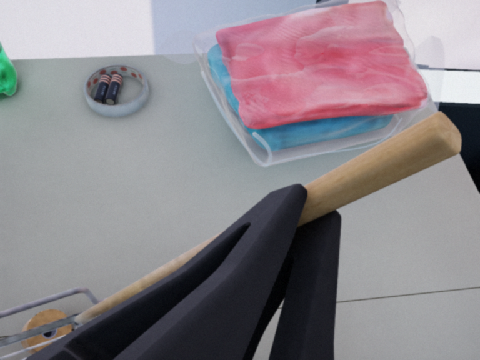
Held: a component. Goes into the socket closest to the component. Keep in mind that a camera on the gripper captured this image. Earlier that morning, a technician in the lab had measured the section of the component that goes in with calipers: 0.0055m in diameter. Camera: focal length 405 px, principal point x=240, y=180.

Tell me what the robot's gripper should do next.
Swing the component's back end 4 degrees left and 3 degrees down in the image, pivoting on its leading end. Then guide it straight in.
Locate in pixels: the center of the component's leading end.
x=78, y=319
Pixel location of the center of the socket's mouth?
x=49, y=330
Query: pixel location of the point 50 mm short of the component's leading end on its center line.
x=106, y=305
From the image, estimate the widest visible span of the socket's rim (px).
14 px
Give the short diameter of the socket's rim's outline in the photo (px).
12 px
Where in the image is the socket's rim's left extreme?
x=42, y=330
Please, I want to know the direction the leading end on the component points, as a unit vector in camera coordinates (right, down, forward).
[-0.57, 0.39, 0.72]
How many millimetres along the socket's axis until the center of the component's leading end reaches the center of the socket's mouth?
Unclear from nearly end-on: probably 95 to 135 mm. A side view would help.
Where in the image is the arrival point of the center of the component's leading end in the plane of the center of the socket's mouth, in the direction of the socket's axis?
x=50, y=332
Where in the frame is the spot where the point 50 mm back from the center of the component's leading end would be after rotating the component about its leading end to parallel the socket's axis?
x=99, y=309
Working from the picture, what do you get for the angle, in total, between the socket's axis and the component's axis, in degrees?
4 degrees
